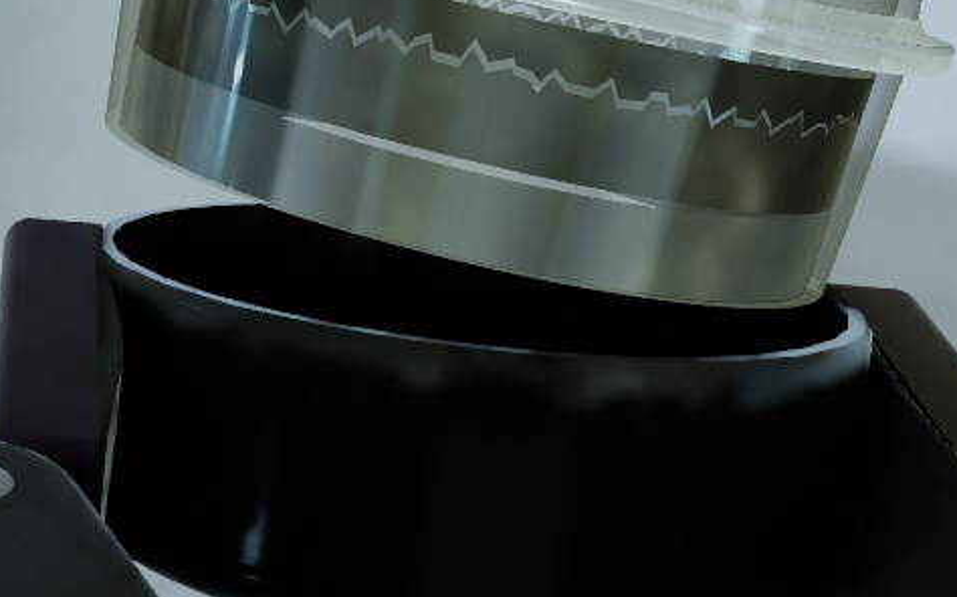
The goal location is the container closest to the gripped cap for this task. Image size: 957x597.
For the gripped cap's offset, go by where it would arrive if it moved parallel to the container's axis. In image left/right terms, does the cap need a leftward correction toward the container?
Yes
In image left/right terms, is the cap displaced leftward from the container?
No
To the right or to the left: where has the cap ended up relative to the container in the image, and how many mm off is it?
To the right, 2.2 mm
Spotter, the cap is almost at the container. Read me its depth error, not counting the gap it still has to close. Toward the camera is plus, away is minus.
-8.9 mm
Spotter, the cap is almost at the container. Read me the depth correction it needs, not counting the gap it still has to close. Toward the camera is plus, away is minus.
+8.9 mm
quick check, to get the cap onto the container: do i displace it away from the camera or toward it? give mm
toward the camera, 8.9 mm
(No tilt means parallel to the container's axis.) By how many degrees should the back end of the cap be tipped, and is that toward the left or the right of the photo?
7°, toward the left.
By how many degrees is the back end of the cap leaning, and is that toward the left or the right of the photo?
7°, toward the right.
